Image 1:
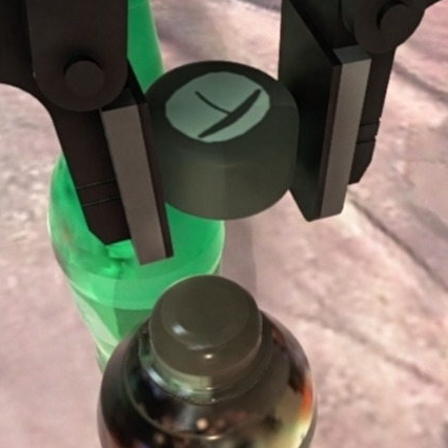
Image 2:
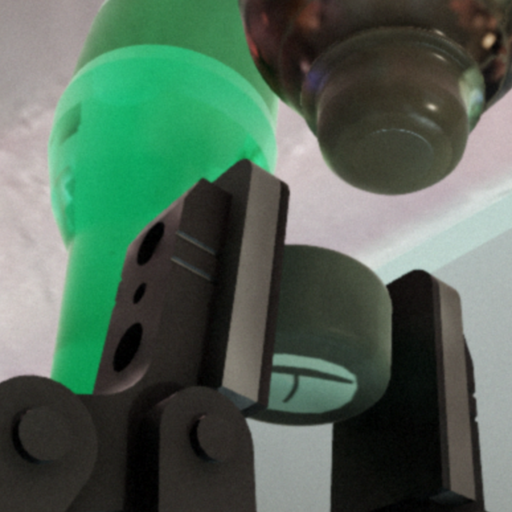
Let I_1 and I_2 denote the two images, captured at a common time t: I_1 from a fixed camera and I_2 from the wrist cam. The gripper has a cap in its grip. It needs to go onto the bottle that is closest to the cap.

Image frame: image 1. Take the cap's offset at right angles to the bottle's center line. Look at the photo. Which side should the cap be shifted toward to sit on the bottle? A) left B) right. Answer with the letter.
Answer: A

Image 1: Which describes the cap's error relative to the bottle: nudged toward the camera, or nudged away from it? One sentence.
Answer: It's nudged away from the camera.
